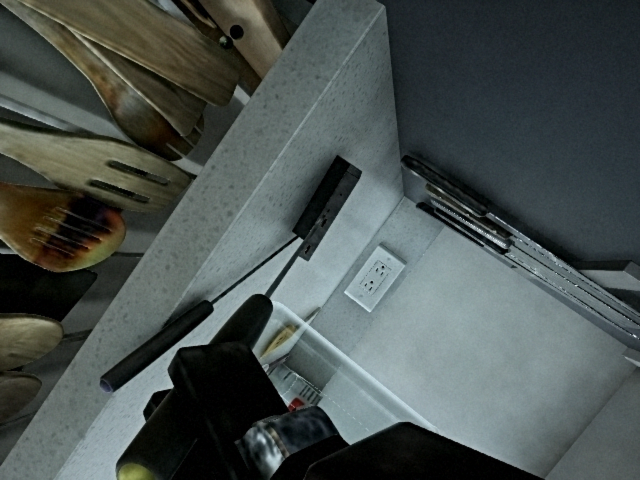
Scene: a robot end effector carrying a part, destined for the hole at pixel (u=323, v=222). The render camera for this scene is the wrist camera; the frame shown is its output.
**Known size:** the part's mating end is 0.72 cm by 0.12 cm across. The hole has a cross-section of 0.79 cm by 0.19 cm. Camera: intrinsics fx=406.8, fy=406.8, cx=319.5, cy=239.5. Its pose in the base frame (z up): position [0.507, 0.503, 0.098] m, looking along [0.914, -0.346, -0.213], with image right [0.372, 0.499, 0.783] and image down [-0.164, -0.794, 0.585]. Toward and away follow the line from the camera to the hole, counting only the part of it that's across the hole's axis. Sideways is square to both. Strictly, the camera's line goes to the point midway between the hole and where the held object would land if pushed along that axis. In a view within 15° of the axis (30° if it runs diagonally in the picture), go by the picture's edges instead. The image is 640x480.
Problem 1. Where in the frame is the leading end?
(326, 212)
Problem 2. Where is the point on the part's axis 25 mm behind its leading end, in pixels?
(319, 221)
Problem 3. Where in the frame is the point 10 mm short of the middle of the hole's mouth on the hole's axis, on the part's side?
(321, 226)
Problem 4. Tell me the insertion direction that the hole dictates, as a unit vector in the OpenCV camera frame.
[0.15, -0.31, 0.94]
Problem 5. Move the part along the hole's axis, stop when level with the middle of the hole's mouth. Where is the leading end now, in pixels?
(327, 210)
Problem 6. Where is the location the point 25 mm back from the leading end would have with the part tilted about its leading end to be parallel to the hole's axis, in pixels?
(321, 221)
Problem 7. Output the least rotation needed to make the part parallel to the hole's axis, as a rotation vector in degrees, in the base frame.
[0, 2, 0]
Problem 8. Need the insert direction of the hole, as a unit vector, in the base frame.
[0.96, 0.00, -0.26]
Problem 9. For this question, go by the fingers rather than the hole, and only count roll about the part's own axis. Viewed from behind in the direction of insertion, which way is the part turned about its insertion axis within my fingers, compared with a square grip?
Clockwise
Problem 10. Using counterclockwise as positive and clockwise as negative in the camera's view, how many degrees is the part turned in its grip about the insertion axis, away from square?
-16°
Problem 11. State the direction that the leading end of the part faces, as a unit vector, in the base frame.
[0.97, 0.00, -0.23]
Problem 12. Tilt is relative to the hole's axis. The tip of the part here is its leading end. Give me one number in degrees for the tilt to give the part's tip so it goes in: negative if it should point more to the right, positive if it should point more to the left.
+2°
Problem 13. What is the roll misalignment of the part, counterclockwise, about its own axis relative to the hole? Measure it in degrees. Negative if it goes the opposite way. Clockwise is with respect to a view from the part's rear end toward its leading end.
-17
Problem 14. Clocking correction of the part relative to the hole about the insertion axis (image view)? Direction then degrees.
CCW 17 deg
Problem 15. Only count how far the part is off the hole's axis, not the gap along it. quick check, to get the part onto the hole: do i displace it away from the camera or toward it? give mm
away from the camera, 10 mm
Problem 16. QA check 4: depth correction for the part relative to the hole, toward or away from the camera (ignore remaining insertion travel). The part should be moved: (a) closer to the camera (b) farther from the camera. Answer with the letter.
b
